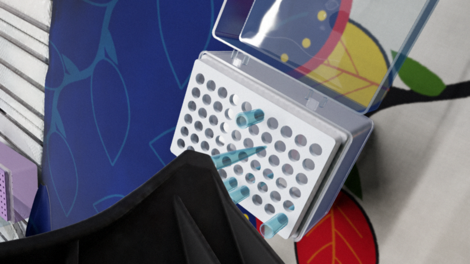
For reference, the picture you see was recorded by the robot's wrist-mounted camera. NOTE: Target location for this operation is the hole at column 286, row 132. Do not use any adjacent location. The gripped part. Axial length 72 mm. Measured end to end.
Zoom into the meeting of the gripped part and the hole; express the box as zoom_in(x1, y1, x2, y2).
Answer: zoom_in(210, 100, 310, 200)
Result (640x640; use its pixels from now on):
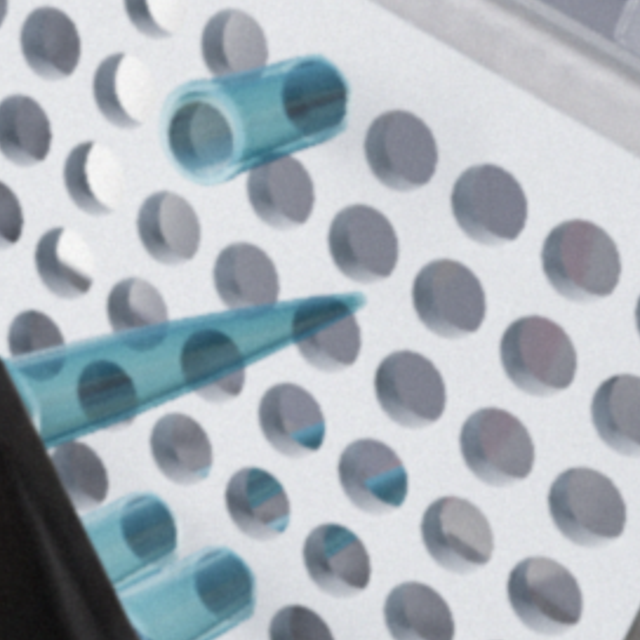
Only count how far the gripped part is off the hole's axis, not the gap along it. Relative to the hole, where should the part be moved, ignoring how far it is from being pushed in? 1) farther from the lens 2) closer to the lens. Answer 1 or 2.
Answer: 2
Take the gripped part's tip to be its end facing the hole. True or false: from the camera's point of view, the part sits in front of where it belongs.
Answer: False
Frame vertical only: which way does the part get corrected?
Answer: Toward the top
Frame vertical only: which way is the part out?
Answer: Toward the bottom
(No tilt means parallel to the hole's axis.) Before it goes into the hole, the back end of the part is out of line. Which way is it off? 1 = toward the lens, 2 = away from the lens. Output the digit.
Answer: 1
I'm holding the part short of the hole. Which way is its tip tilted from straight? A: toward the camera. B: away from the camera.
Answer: B
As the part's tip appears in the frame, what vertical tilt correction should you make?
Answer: Tip tilted up
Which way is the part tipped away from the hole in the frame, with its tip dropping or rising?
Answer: dropping
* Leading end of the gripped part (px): x=359, y=299
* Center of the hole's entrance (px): x=488, y=206
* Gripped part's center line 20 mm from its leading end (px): x=236, y=338
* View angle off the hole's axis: 31°
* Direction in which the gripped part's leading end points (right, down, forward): [0.56, -0.12, 0.82]
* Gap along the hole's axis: 23.6 mm
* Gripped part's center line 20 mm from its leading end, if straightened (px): x=227, y=354
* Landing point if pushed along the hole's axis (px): x=492, y=244
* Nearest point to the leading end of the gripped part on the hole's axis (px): x=355, y=257
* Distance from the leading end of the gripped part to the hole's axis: 3.7 mm
